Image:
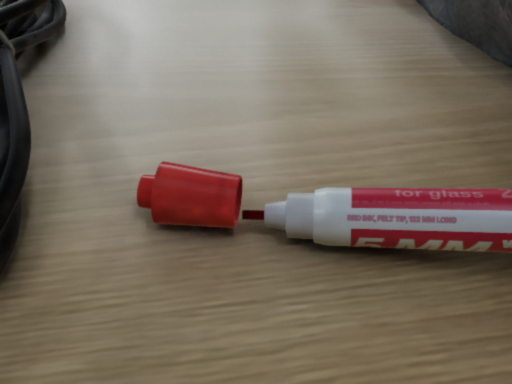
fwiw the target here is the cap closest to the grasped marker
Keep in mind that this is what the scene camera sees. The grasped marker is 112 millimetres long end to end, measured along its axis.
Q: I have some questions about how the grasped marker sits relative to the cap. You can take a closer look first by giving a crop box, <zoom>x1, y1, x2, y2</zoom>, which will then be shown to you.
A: <zoom>160, 140, 330, 310</zoom>
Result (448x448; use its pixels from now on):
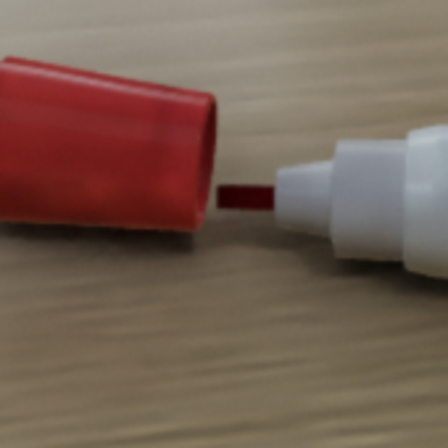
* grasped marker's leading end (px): (218, 196)
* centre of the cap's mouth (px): (206, 162)
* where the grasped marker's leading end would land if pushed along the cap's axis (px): (202, 194)
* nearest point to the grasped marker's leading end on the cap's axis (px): (222, 164)
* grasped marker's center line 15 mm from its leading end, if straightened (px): (354, 212)
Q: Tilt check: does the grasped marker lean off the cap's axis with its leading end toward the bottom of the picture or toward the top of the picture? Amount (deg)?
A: 5.3 deg down
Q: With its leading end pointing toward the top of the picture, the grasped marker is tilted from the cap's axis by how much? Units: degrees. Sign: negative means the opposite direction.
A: -5.3
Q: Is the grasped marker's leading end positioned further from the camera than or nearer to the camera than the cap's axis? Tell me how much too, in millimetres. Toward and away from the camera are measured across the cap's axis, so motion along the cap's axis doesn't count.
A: Can't tell exactly from this view: somewhere between 5.0 mm nearer and 6.0 mm further. I'd look again from closer, or from another side.
